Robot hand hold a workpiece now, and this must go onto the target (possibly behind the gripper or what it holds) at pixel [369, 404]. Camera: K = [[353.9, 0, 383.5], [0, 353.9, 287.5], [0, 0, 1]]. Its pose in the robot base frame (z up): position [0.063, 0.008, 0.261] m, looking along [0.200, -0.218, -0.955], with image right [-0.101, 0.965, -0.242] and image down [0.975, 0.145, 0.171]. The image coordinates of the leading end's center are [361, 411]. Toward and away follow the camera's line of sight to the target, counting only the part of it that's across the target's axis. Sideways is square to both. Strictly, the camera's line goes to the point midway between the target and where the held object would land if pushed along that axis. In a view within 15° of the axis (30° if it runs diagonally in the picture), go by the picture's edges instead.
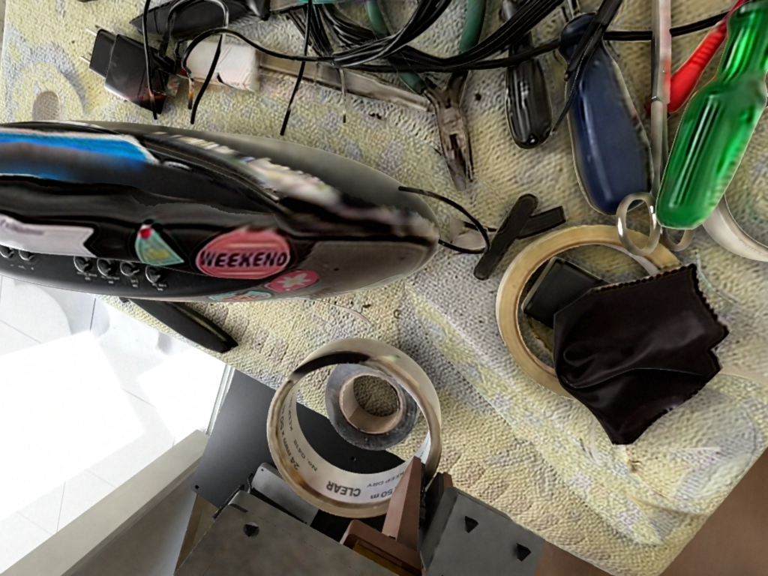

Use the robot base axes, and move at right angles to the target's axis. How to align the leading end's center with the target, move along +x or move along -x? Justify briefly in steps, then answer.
Move right ≈ 1.9 mm, along [0.38, 0.93, 0.00]
Move farther from the camera ≈ 12.6 mm, along [0.93, -0.38, 0.00]
x: 1.9 × 0.38 + 12.6 × 0.93 = 12.4 mm
Final answer: +x
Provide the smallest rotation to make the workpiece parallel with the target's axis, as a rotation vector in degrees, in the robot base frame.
[7, 3, 0]
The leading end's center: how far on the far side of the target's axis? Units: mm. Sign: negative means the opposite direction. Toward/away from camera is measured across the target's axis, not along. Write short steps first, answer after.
Leading end at [361, 411], target at [369, 404]
Gap along the axis ≈ 30.9 mm
Pushed straight on, it lands at [375, 388]
Its miss has a component of 16.2 px closer to the camera
Scale that way ≈ 1.28 px/mm
Offset = 16.2 / 1.28 = 12.7 mm
Final answer: -12.7
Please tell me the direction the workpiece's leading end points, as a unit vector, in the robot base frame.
[0.05, -0.12, -0.99]
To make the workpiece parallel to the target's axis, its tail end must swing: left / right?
Left
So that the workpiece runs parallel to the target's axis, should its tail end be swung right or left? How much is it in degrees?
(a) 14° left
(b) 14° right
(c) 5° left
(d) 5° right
c
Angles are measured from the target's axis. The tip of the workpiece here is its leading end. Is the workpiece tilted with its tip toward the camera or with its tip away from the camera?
It's tilted 5° with its tip away from the camera.
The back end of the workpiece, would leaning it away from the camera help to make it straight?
Yes
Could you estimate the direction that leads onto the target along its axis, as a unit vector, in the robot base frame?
[0.00, 0.00, -1.00]
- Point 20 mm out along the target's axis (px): [360, 419]
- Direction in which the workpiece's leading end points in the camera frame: [0.12, -0.14, 0.98]
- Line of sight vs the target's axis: 32°
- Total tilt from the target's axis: 7°
